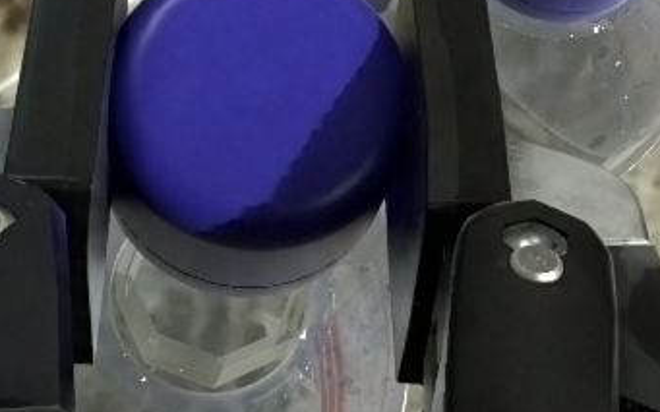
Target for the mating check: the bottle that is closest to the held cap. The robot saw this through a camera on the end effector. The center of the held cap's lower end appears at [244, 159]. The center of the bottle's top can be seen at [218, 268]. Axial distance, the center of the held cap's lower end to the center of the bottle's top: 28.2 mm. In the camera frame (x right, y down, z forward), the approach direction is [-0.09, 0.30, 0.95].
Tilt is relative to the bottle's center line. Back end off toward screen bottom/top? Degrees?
Toward screen top, 4°

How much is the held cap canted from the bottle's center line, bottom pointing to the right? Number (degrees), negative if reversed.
1

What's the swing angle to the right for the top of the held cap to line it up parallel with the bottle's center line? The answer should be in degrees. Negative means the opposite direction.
1

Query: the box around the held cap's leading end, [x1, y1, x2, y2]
[102, 31, 384, 297]

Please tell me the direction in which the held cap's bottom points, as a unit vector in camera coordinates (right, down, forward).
[-0.08, 0.37, 0.93]

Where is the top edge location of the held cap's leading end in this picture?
[243, 29]

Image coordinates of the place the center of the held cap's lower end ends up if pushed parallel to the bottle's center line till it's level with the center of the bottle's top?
[224, 222]

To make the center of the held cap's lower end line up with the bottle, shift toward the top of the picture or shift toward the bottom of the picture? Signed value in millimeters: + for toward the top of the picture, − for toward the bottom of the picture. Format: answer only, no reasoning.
-5.6

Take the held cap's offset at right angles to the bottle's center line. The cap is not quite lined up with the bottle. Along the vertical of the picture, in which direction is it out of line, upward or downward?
Upward

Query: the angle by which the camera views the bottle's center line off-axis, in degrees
12

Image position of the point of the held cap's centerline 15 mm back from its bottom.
[255, 107]

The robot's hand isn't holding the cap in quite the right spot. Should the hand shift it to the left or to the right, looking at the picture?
It should shift it to the left.

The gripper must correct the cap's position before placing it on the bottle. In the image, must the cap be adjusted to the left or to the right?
To the left

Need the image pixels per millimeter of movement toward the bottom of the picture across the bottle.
8.3

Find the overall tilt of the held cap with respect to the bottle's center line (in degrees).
4
